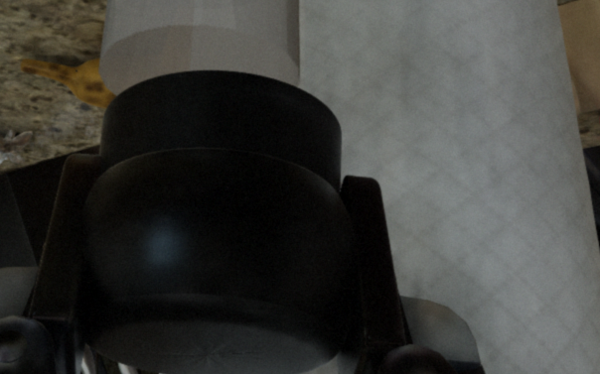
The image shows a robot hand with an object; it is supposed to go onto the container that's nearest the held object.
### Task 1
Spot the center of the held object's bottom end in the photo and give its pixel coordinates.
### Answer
(221, 134)

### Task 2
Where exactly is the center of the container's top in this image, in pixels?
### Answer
(198, 78)

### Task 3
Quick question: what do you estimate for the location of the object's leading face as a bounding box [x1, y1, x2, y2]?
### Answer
[103, 68, 341, 185]

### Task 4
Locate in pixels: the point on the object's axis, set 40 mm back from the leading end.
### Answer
(208, 335)

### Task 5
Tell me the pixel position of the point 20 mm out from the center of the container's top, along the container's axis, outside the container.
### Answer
(193, 167)

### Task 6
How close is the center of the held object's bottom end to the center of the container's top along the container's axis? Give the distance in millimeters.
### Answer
12.5 mm

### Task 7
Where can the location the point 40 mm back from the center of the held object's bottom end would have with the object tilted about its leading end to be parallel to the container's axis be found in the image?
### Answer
(212, 339)

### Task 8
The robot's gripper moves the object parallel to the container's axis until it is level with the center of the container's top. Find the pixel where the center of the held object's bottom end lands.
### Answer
(223, 79)

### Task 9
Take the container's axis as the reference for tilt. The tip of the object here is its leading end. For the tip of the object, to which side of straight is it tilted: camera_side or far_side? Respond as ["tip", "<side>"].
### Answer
["tip", "far_side"]

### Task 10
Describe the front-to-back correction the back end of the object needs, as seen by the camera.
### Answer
Leaning away from the camera

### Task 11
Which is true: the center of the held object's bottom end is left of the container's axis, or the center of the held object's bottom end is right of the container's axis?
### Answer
right

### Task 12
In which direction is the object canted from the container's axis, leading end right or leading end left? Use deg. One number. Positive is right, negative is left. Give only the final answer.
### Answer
1

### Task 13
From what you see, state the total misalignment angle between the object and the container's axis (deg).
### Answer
4°
